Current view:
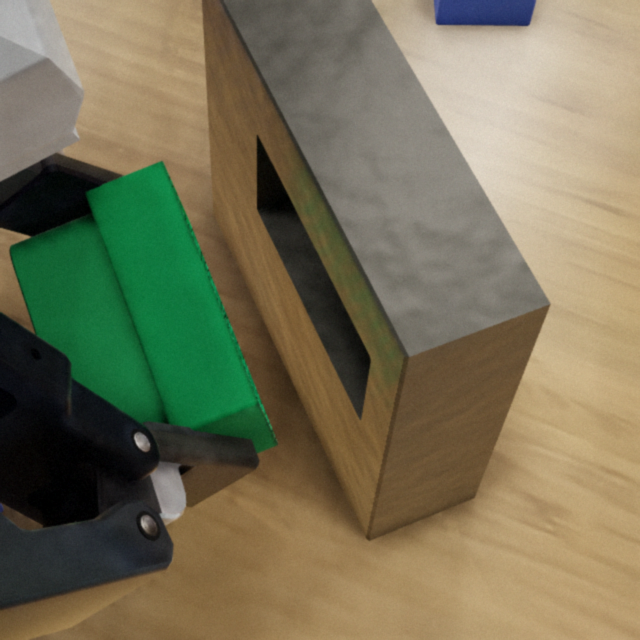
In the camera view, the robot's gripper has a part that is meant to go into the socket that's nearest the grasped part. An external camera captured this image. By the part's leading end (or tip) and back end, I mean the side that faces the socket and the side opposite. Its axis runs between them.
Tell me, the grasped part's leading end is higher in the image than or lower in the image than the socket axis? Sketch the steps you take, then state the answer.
Leading end at [220, 303], socket at [308, 277]
Gap along the axis ≈ 21.7 mm
Pushed straight in, it lands at [308, 272]
Its miss has a component of 4.9 px toward the top of the picture
Scale that way ≈ 4.33 px/mm
Offset = 4.9 / 4.33 = 1.1 mm
Final answer: Higher
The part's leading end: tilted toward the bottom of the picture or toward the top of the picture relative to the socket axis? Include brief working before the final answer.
Leading end at [220, 303]
30 mm back along its center line: [97, 353]
If it were straight, that would be at [94, 347]
The difference has a component of 6.2 px toward the bottom of the picture
At about 4.48 px/mm, that's 6.2 / 4.48 = 1.4 mm
Its back end leans asin(1.4 / 30) = 3° that way, so its leading end points toward the top of the picture
Final answer: Up
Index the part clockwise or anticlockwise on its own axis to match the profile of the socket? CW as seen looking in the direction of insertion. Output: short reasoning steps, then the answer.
Across its leading end, its midline runs from [176, 191] to [269, 425]
Matched to the socket, that would run from [177, 194] to [268, 422]
So it's rolled about 3° clockwise
Final answer: Anticlockwise
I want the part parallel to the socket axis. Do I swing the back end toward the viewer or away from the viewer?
Toward
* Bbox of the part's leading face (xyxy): [161, 158, 279, 445]
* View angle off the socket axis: 77°
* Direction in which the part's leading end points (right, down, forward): [0.93, -0.38, 0.05]
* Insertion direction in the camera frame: [0.92, -0.33, 0.23]
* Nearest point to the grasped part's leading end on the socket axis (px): [221, 308]
